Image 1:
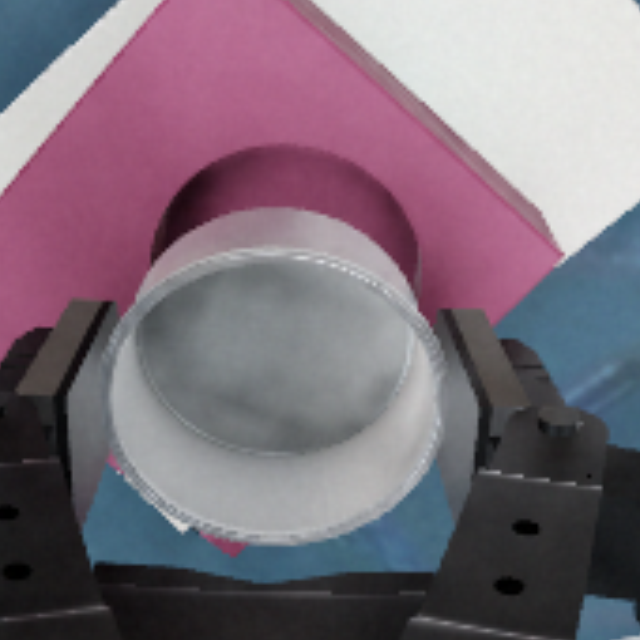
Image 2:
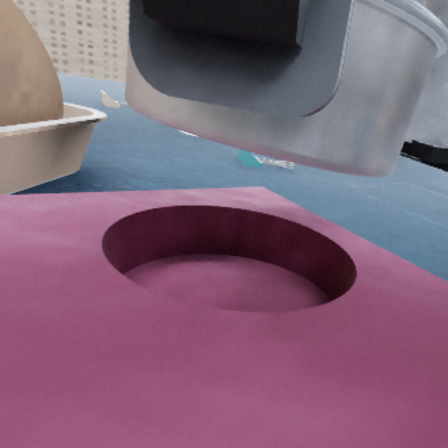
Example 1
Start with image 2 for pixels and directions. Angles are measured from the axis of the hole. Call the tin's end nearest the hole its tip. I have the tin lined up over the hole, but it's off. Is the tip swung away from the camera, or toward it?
Toward the camera.
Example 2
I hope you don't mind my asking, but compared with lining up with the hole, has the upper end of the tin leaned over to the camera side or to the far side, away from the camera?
Far side
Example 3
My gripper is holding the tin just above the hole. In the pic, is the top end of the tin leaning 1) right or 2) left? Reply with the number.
1
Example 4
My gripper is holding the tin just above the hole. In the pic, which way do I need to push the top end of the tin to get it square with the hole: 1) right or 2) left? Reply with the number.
2
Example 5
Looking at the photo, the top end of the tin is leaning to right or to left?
right
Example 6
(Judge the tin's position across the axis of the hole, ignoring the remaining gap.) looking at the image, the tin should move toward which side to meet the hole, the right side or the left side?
the left side
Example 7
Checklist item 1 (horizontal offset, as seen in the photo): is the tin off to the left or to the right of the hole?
Right
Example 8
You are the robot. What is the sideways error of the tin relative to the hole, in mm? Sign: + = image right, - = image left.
+2.5 mm
